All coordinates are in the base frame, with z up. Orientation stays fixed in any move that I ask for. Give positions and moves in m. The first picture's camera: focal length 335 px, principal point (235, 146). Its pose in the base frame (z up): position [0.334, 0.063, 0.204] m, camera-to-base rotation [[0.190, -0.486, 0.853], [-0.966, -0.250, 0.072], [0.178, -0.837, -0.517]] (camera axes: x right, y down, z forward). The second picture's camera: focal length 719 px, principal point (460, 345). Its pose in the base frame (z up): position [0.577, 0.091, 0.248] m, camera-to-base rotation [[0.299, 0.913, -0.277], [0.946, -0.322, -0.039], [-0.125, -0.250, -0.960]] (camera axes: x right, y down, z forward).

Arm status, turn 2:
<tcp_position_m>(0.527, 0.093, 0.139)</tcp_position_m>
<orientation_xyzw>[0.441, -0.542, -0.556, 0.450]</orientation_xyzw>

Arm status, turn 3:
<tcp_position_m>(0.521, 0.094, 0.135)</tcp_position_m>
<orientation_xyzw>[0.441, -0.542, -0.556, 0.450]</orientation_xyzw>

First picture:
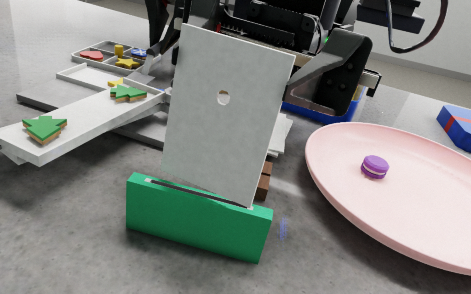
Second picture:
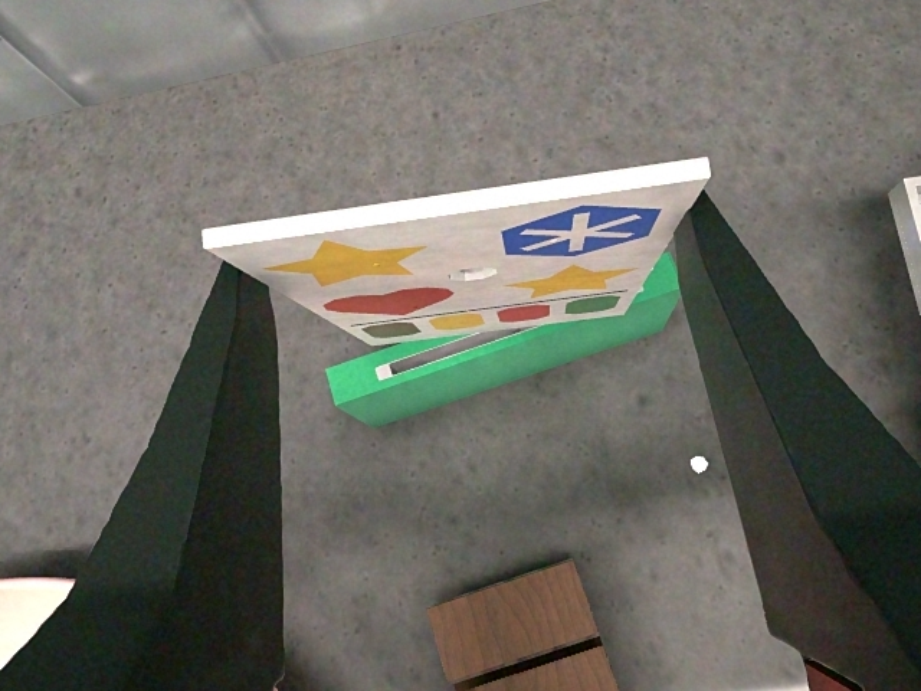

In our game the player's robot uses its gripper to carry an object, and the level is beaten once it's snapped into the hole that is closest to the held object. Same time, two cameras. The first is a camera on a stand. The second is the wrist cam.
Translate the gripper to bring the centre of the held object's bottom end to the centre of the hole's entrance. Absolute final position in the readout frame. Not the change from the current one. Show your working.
Now at (0.521, 0.094, 0.135)
Move by (0.000, 0.003, -0.007)
x: 0.521 + 0.000 = 0.521
y: 0.094 + 0.003 = 0.097
z: 0.135 - 0.007 = 0.128
=> (0.521, 0.097, 0.128)

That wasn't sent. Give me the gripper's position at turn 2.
(0.527, 0.093, 0.139)

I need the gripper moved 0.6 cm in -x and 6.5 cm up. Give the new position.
(0.515, 0.094, 0.200)
